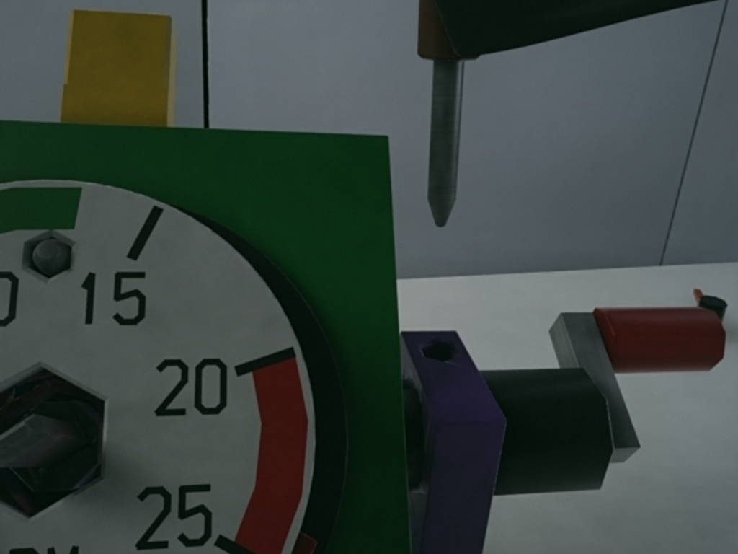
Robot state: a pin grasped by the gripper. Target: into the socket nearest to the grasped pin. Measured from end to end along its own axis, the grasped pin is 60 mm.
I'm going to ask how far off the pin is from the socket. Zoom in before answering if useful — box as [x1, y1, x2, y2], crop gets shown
[180, 10, 540, 370]
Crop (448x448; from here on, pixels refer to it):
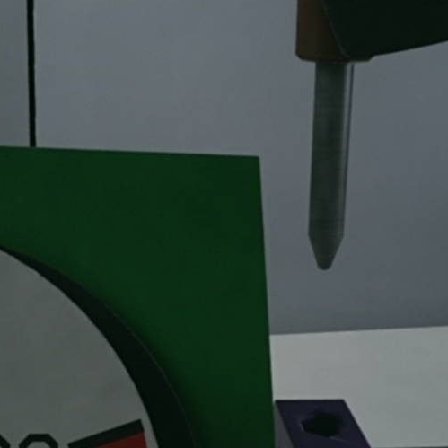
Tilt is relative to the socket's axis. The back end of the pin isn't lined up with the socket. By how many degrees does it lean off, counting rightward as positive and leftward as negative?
-4°
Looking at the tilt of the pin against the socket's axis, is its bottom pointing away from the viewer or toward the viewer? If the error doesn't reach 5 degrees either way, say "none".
none
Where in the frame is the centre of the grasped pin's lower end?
(324, 268)
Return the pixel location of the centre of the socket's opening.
(321, 423)
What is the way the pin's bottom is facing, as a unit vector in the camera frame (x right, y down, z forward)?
[-0.01, 0.92, 0.39]
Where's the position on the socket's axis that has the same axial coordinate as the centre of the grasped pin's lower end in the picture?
(340, 271)
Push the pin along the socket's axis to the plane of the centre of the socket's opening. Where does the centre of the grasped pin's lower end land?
(306, 420)
